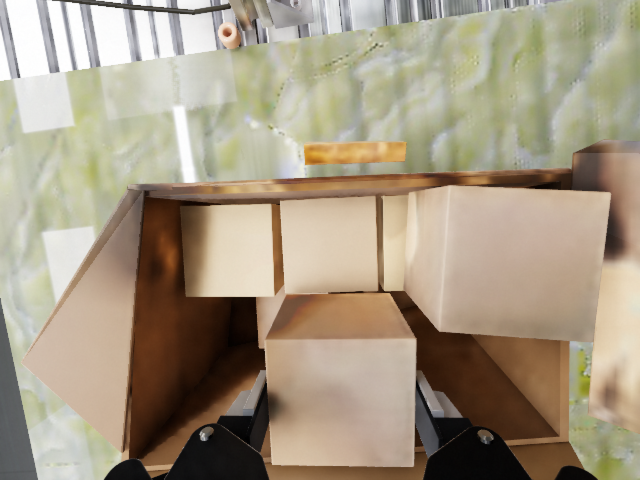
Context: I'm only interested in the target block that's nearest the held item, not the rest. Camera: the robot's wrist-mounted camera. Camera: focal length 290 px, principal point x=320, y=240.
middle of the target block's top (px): x=292, y=315
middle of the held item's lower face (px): x=338, y=339
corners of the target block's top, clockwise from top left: x=254, y=281, x=328, y=280, x=331, y=349, x=258, y=349
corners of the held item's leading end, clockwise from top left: x=285, y=294, x=390, y=292, x=389, y=384, x=290, y=383
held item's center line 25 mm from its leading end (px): x=339, y=363
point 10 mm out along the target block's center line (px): x=290, y=320
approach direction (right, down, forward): [0.06, -0.09, 0.99]
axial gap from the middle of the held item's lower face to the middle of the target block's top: 50 mm
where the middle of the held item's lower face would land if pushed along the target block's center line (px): x=338, y=311
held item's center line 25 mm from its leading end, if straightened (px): x=338, y=360
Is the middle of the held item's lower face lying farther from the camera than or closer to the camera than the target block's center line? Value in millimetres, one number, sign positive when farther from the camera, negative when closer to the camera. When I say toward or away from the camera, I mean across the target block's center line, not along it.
-12
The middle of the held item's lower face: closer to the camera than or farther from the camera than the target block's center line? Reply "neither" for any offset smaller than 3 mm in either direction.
closer
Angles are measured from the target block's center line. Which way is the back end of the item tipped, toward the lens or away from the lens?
Away from the lens
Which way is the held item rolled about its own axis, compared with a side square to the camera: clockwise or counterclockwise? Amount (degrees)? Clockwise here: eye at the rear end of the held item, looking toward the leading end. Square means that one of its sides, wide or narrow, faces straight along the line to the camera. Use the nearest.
1 degree clockwise
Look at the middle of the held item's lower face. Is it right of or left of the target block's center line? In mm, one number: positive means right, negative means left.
34
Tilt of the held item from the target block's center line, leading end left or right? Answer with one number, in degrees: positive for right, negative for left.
-2
